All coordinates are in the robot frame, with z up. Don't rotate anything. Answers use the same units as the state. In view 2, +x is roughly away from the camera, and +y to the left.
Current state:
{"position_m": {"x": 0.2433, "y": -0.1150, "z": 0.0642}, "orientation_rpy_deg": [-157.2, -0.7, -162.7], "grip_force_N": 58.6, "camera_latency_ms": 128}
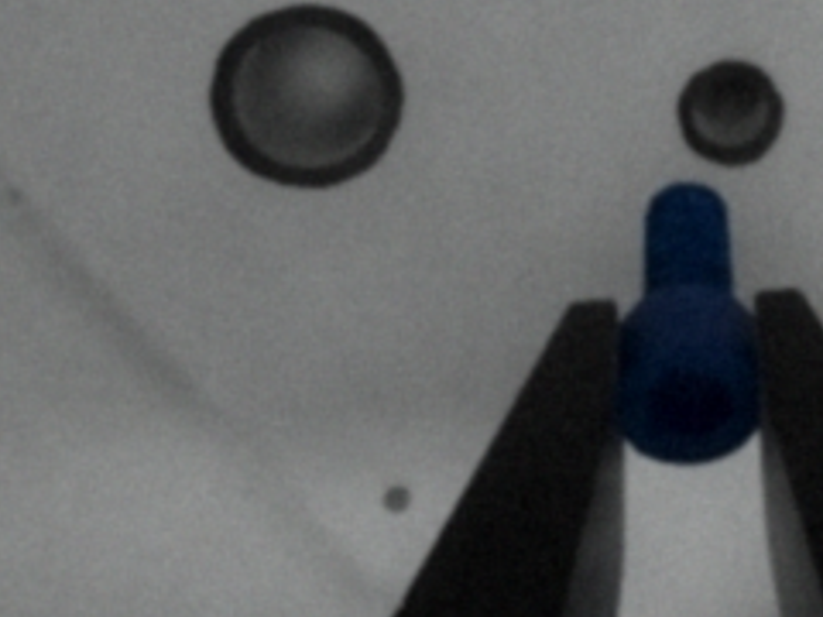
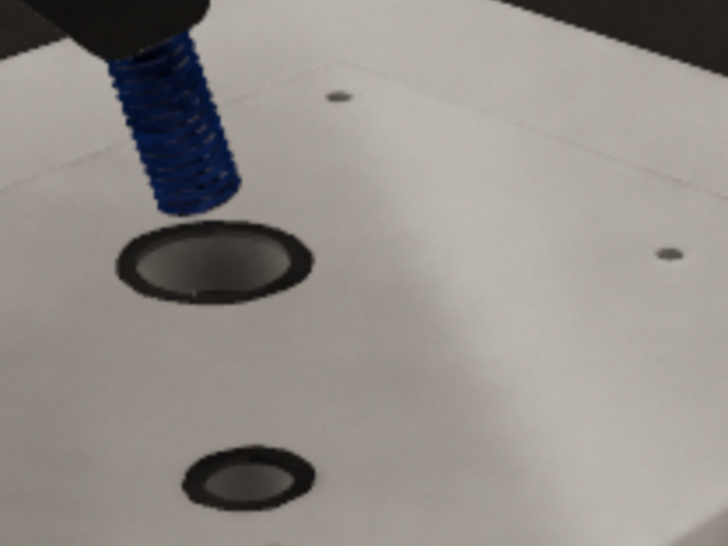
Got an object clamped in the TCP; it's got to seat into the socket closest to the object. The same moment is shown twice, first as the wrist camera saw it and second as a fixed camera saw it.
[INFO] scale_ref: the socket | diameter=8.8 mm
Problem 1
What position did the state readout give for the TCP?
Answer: {"x": 0.2433, "y": -0.1150, "z": 0.0642}

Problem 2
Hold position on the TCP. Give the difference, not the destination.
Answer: {"x": 0.0000, "y": 0.0000, "z": 0.0000}
